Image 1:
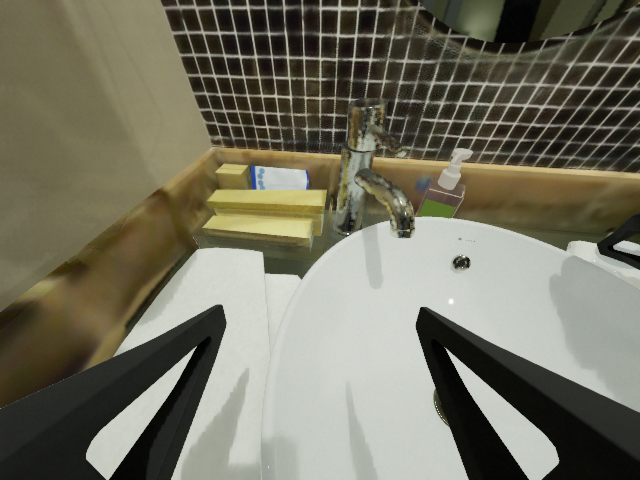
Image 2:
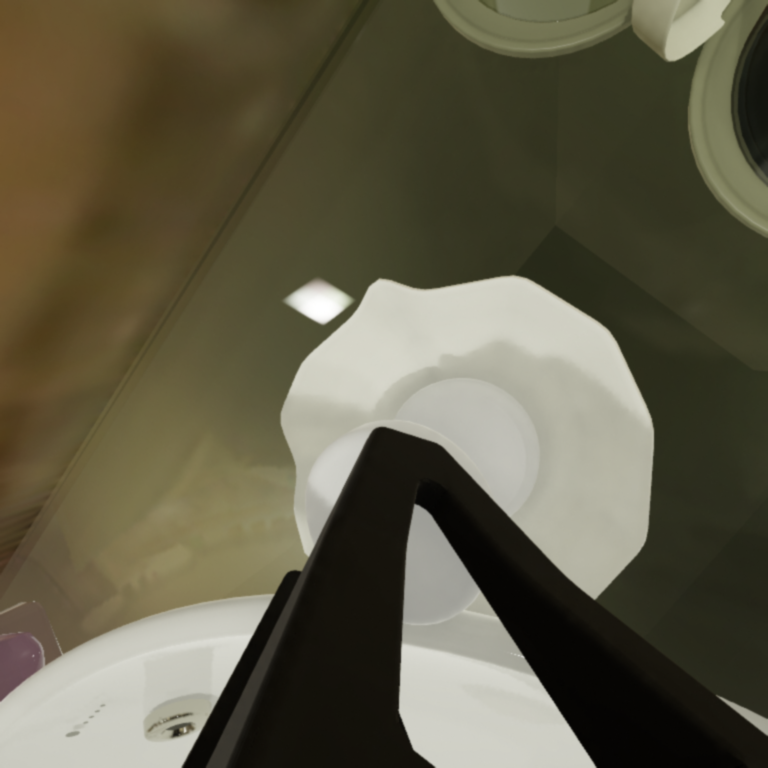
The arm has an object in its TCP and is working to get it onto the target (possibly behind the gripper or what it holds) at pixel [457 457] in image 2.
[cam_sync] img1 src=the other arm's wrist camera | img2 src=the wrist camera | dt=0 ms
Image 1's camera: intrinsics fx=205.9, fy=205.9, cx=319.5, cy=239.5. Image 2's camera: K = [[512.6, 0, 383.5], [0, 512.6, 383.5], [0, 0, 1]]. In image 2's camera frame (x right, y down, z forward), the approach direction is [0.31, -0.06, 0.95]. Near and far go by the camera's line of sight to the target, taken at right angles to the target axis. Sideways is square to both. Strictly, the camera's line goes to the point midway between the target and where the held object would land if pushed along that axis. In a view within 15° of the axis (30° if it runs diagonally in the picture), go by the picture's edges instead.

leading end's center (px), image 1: (619, 257)
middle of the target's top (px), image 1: (602, 272)
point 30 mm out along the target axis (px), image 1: (625, 258)
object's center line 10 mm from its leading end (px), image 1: (624, 252)
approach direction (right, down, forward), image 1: [-0.01, 0.70, 0.71]
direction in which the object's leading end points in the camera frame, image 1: [0.26, 0.74, 0.63]
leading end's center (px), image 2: (410, 508)
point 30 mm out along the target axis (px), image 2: (433, 483)
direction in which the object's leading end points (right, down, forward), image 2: [0.50, -0.23, 0.83]
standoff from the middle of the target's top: 3.11 cm
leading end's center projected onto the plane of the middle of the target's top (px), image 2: (439, 476)
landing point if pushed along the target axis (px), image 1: (596, 271)

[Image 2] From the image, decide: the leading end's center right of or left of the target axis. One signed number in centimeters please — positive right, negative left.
-0.51

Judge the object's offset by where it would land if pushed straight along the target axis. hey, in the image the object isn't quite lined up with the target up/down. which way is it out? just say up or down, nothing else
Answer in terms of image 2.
down

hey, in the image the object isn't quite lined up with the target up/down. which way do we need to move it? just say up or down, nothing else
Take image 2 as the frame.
up

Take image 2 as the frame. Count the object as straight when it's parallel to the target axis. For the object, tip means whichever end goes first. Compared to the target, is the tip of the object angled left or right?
Right.

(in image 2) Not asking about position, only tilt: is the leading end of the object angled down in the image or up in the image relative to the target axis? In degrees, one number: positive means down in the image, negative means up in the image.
-10

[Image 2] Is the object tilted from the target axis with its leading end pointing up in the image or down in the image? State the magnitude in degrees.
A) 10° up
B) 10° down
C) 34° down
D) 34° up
A

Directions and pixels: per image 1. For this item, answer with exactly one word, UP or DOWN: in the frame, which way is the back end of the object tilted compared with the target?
UP

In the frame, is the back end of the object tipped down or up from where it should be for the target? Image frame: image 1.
up
